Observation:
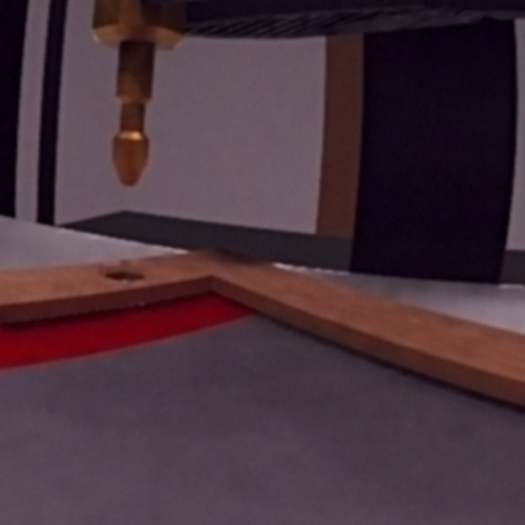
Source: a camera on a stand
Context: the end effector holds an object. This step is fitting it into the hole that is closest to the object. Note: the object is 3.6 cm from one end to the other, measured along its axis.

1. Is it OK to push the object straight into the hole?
Yes. It's lined up and straight, so guide it straight in.

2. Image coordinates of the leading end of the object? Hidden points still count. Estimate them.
(128, 185)

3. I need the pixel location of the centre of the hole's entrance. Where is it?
(125, 272)

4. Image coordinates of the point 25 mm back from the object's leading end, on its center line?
(138, 35)

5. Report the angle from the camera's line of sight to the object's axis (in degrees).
85°

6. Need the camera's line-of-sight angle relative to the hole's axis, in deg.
73°

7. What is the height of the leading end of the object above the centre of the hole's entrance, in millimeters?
14.9 mm

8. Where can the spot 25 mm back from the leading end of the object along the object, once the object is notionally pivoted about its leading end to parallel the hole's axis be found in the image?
(137, 34)

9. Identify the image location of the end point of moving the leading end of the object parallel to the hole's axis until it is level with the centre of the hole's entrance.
(124, 272)
